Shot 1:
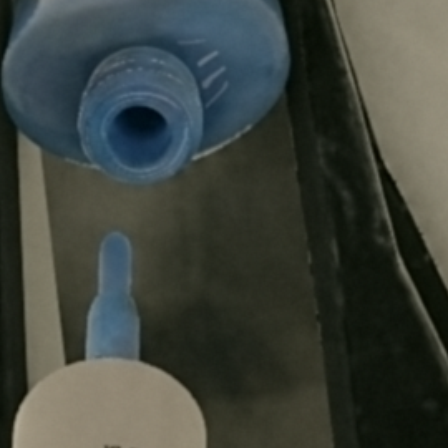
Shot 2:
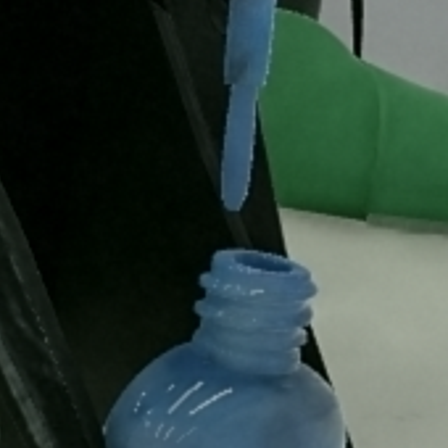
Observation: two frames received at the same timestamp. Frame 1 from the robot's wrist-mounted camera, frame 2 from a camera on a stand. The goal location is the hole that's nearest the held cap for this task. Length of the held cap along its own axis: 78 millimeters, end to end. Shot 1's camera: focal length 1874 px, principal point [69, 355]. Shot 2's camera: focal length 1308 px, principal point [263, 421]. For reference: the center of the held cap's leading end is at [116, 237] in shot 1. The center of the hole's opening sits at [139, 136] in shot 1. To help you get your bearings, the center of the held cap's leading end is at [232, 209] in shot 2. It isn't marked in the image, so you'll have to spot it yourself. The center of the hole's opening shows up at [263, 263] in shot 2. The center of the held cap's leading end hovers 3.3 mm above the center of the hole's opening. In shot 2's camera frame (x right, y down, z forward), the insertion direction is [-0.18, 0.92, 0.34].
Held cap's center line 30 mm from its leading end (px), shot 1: [110, 408]
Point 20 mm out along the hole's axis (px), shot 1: [135, 215]
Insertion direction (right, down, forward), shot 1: [0.05, -0.47, 0.88]
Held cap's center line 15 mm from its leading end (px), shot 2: [245, 71]
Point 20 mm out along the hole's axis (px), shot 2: [297, 73]
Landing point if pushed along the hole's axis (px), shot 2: [227, 237]
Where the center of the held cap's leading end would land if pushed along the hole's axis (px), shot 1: [116, 224]
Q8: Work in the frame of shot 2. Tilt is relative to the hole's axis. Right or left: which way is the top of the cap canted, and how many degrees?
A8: Left, 4 degrees
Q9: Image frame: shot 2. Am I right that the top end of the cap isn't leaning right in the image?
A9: Yes
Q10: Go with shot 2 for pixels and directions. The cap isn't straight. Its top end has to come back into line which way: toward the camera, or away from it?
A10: toward
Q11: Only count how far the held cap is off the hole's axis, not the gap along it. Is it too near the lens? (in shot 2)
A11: No
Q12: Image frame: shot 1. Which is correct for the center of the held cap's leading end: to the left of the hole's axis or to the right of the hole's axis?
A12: Left
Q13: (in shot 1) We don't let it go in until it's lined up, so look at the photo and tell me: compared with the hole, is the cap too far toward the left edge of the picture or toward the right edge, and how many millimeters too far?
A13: Toward the left edge, 2 mm
